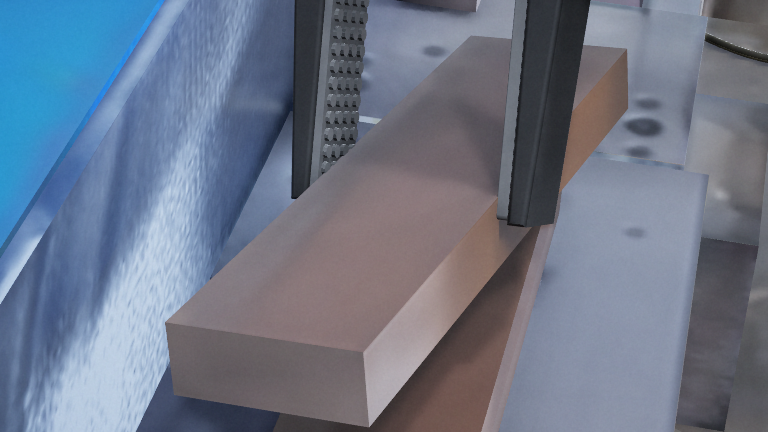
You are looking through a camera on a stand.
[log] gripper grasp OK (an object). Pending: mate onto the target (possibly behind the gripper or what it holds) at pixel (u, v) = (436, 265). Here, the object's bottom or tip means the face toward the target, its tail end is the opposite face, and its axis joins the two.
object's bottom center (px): (430, 233)
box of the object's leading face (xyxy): [174, 93, 628, 427]
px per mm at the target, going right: 4.0
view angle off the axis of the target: 55.0°
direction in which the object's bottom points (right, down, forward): [0.07, 0.90, 0.42]
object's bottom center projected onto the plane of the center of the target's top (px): (425, 292)

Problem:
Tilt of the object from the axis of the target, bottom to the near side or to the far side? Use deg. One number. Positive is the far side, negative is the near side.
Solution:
-8.4

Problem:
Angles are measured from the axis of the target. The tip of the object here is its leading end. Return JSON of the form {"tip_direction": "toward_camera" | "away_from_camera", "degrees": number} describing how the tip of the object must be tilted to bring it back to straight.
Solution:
{"tip_direction": "away_from_camera", "degrees": 8.4}

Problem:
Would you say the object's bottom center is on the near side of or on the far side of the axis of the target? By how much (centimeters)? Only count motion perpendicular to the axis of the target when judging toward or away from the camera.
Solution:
1.18 cm to the near side

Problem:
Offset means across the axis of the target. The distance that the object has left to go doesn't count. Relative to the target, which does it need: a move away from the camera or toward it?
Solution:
away

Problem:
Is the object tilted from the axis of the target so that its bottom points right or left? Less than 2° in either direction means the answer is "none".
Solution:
right

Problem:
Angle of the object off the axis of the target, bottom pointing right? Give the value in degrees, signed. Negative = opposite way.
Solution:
7.4

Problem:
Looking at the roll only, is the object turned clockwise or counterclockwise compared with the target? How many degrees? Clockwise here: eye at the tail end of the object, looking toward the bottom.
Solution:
10.8° clockwise

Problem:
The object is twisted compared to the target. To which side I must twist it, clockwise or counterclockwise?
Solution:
Counterclockwise

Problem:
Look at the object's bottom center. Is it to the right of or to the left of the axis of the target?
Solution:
left

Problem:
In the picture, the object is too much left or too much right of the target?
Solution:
Too much left
